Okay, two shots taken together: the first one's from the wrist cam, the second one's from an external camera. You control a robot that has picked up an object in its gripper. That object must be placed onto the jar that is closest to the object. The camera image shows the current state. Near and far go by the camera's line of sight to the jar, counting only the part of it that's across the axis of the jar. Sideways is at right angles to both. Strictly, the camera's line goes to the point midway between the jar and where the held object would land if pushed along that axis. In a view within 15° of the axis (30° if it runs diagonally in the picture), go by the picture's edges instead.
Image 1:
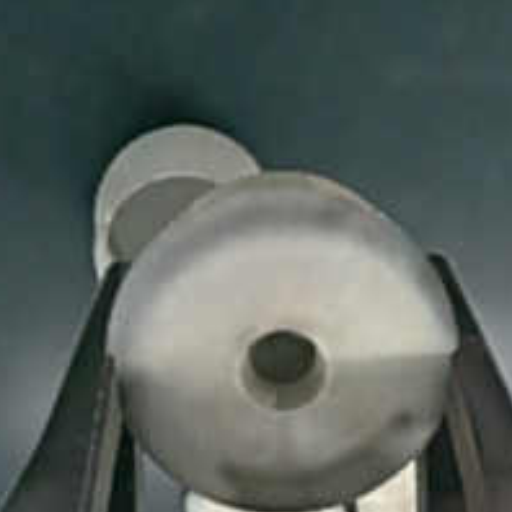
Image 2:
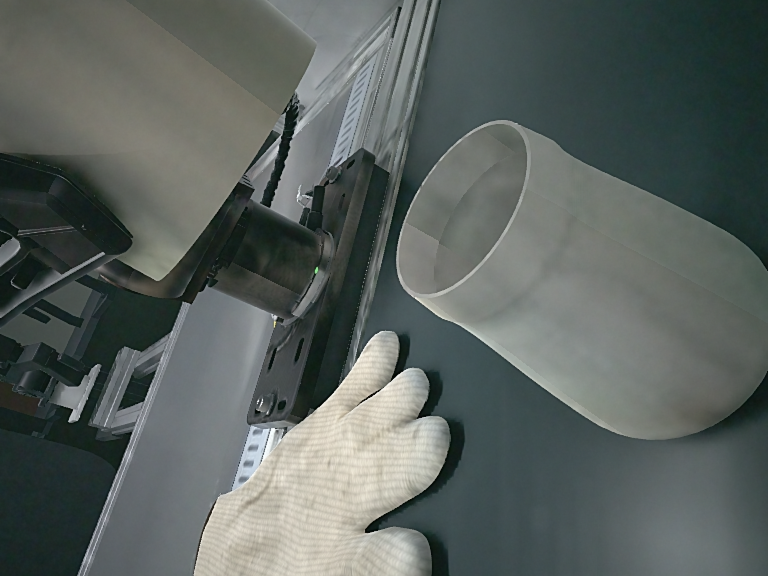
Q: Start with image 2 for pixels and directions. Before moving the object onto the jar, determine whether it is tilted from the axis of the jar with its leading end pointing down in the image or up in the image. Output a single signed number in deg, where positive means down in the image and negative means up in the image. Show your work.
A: Leading end at [233, 160]
30 mm back along its center line: [66, 46]
If it were straight, that would be at [53, 64]
The difference has a component of 21.7 px up in the image
At about 6.47 px/mm, that's 21.7 / 6.47 = 3.4 mm
Its back end leans asin(3.4 / 30) = 7° that way, so its leading end points down in the image
So: +7
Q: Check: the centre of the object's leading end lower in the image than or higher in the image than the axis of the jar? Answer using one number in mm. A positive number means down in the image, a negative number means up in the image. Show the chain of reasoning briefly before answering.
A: Leading end at [233, 160], jar at [455, 208]
Gap along the axis ≈ 51.1 mm
Pushed straight on, it lands at [449, 275]
Its miss has a component of 61.3 px down in the image
Scale that way ≈ 4.46 px/mm
Offset = 61.3 / 4.46 = 13.7 mm
So: +13.7
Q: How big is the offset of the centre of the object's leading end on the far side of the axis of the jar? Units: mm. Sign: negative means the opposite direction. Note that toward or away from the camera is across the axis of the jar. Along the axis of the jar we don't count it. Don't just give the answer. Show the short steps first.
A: Image 2: leading end at [233, 160], jar at [455, 208]
Image 1: leading end at [280, 303], jar at [183, 260]
Let g be the gap along the axis, d the offset away from image 2's camera, and s the offset downward in image 2
s ≈ 13.7 mm
In image 2 it looks 38.1 mm out along the axis: 0.87 g + 0.49 d - 0.03 s = 38.1
In image 1 it looks 7.8 mm out along the axis: 0.21 g + 0.82 d + 0.53 s = 7.8
Solving: g = 51.3 mm, d = -12.5 mm
So: -12.5
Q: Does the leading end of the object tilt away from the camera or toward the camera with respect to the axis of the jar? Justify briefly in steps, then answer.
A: If it were straight, the object would be seen about 82° from end-on
It's seen about 85° from end-on
Its back end leans 85 - 82 = 3° away from the camera, so its leading end points toward the camera
So: Toward
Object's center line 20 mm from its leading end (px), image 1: [281, 335]
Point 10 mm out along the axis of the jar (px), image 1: [183, 268]
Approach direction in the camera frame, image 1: [-0.16, -0.07, 0.98]
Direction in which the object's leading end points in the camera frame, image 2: [0.76, 0.50, 0.40]
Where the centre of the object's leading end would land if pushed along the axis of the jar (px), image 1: [254, 249]
